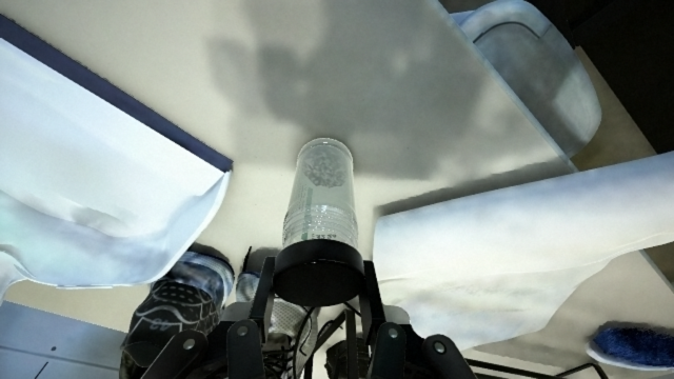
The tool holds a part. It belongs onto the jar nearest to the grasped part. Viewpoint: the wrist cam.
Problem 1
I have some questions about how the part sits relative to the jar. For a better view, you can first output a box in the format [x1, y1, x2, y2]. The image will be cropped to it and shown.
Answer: [270, 210, 400, 340]
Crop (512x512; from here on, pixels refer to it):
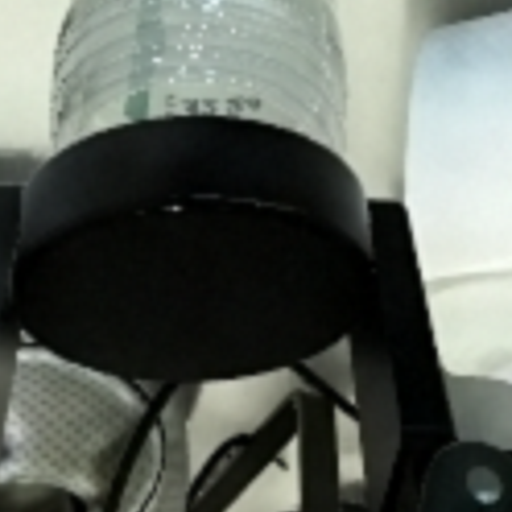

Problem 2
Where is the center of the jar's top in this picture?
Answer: (195, 172)

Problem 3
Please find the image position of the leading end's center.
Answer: (194, 219)

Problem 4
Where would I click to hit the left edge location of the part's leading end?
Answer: (17, 219)

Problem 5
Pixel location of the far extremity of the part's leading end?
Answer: (187, 304)

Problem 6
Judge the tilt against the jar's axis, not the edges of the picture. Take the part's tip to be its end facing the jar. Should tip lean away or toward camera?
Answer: away

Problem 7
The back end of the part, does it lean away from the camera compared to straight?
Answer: Yes

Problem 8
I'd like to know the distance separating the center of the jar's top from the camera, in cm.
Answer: 16.4 cm

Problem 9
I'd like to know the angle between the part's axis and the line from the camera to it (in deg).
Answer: 58.4°

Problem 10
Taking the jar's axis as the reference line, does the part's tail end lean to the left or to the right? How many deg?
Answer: Right, 3.3°

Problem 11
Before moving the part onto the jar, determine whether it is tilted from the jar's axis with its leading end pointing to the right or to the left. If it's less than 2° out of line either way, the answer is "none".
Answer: Left

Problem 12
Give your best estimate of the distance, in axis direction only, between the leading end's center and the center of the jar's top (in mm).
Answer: 8.5 mm
